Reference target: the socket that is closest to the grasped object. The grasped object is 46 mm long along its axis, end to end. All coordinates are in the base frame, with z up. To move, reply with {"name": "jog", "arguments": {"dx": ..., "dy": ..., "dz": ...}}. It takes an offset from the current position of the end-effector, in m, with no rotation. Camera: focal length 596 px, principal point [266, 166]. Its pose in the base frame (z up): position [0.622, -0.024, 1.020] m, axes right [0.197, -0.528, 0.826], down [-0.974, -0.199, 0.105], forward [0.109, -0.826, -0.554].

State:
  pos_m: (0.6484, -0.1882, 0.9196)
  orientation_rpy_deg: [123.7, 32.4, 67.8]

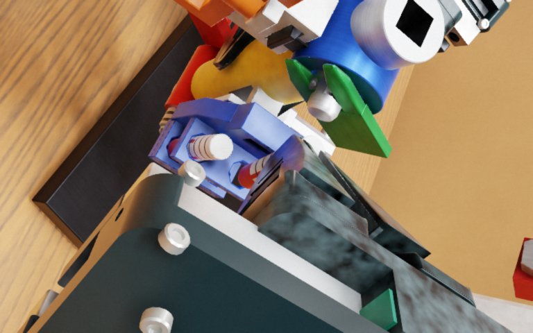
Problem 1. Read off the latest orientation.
[123.7, 32.4, 67.8]
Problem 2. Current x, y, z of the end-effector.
(0.6484, -0.1882, 0.9196)
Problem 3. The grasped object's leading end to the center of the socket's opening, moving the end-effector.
{"name": "jog", "arguments": {"dx": 0.0020, "dy": -0.0061, "dz": -0.0070}}
